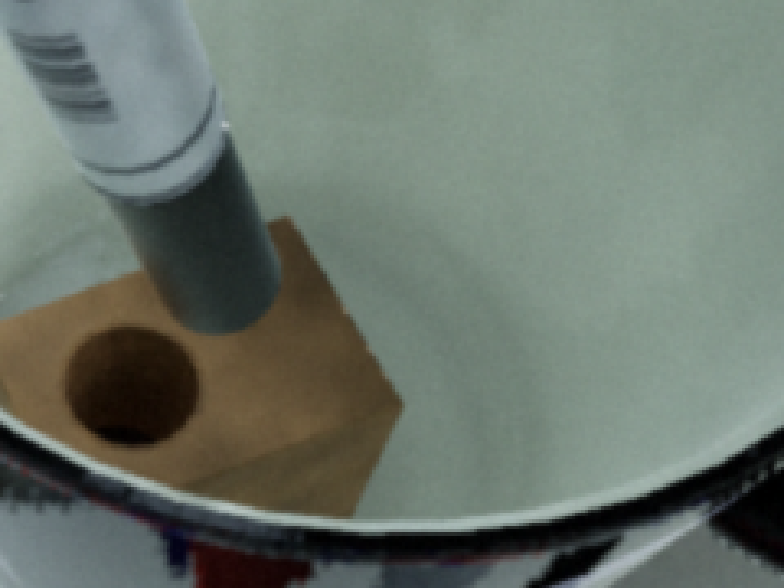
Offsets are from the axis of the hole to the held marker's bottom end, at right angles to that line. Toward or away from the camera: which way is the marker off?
Toward the camera

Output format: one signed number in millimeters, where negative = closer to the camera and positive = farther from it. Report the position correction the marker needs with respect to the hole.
4

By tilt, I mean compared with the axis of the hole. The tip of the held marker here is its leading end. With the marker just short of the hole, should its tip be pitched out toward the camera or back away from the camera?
Out toward the camera

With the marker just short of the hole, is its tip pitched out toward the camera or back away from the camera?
Back away from the camera

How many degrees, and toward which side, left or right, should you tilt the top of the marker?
15 degrees, right

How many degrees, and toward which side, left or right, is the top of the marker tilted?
15 degrees, left

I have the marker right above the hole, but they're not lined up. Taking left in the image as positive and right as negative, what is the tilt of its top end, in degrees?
15°

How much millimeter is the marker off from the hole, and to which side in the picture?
6 mm to the right
